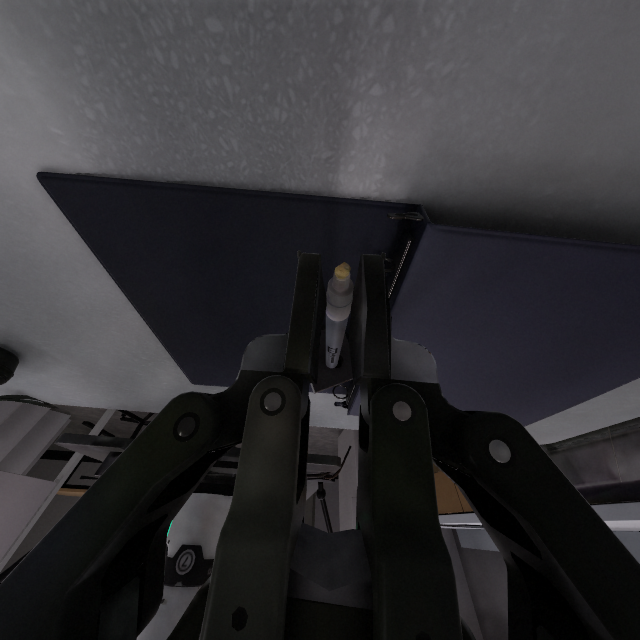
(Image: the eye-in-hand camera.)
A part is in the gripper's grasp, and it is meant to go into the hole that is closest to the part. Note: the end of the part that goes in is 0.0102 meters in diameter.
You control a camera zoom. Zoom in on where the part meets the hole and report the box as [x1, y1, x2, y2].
[300, 330, 400, 430]
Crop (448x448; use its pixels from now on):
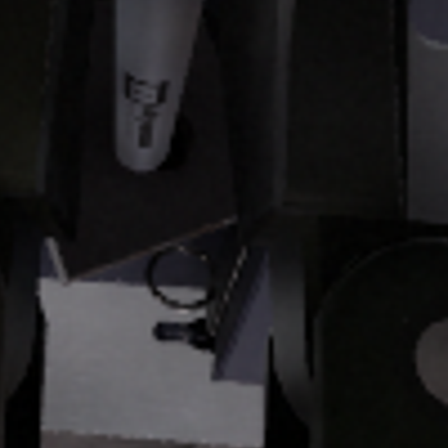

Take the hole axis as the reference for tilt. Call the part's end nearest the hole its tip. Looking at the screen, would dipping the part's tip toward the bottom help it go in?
No

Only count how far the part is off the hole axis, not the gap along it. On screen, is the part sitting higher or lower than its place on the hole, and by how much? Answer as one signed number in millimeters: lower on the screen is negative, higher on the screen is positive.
-2 mm

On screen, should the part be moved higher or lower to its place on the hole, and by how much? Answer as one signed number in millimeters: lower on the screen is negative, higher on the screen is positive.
+2 mm
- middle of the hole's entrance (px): (164, 137)
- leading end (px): (141, 145)
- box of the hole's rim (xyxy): [132, 106, 195, 169]
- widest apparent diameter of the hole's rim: 64 px
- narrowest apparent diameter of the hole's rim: 61 px
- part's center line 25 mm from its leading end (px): (145, 112)
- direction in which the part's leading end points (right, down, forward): [0.02, 0.41, 0.91]
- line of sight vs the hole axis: 14°
